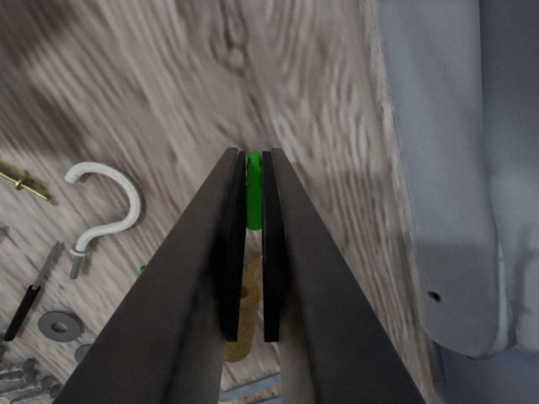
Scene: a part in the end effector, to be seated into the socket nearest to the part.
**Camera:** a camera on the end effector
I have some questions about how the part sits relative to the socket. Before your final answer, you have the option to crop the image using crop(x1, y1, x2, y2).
crop(120, 130, 330, 340)
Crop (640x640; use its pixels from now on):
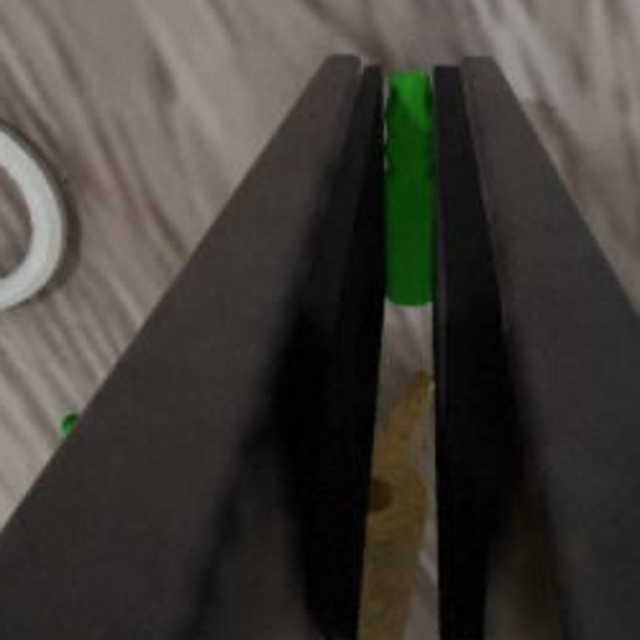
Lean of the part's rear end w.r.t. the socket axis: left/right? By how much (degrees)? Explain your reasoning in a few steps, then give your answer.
Leading end at (411, 293)
20 mm back along its center line: (410, 142)
If it were straight, that would be at (436, 141)
The difference has a component of 25.6 px left
At about 8.63 px/mm, that's 25.6 / 8.63 = 3.0 mm
Its rear end leans asin(3.0 / 20) = 9° that way, so its leading end points right
So: left, 9 degrees
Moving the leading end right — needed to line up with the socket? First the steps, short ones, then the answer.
Leading end at (411, 293), socket at (367, 493)
Gap along the axis ≈ 32.0 mm
Pushed straight in, it lands at (378, 494)
Its miss has a component of 11.6 px right
Scale that way ≈ 7.11 px/mm
Offset = 11.6 / 7.11 = 1.6 mm
So: no
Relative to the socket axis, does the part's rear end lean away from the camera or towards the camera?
towards
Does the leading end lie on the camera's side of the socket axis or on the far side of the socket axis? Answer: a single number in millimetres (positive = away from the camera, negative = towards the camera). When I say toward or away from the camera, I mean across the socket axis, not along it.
0.1
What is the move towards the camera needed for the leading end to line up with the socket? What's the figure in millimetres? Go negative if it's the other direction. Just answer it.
0.1
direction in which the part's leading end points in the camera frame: [-0.02, 0.91, 0.41]
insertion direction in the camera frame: [-0.17, 0.92, 0.35]
